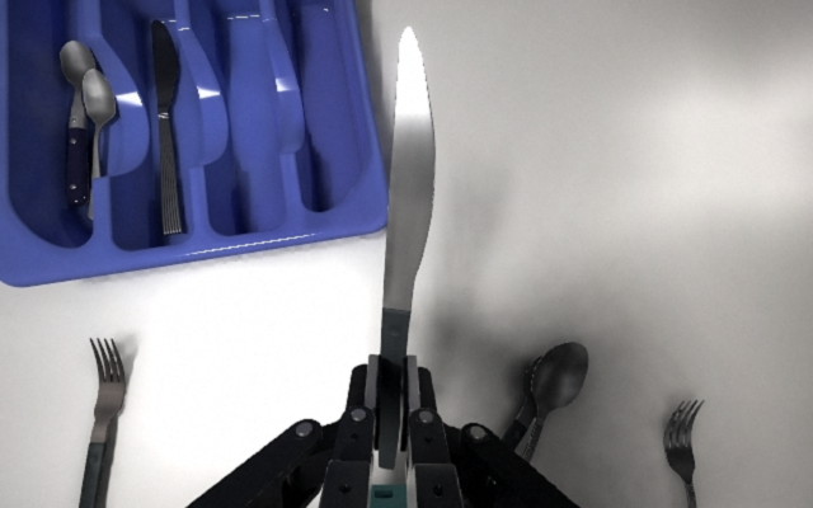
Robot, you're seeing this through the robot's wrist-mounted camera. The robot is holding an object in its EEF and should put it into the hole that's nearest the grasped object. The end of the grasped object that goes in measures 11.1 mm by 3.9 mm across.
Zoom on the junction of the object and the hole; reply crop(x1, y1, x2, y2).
crop(310, 378, 440, 508)
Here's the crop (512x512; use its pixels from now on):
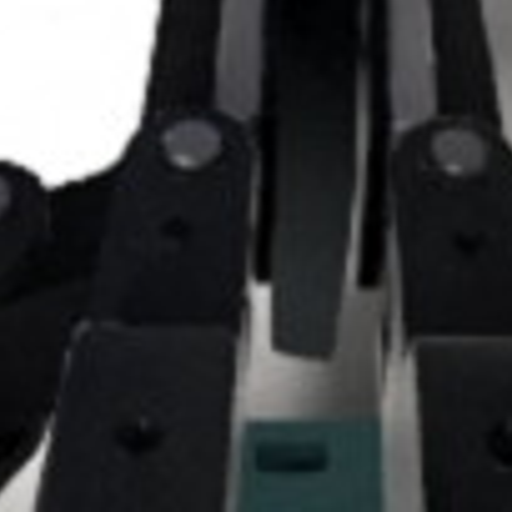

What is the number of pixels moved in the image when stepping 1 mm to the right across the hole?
6.2

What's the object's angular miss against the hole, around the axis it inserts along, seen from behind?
10.0 degrees clockwise

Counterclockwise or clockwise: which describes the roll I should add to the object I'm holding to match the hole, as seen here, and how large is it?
Counterclockwise, 10.0°.

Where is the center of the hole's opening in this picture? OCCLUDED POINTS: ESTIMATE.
(291, 458)

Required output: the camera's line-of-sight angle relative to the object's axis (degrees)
32.2

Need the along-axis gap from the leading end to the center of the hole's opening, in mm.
29.6

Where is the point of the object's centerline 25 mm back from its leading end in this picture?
(310, 239)

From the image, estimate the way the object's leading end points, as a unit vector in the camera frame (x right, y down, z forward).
[-0.07, 0.91, 0.40]

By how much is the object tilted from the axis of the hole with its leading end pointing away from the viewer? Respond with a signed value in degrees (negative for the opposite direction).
-1.7

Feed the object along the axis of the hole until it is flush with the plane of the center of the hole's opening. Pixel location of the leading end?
(295, 463)
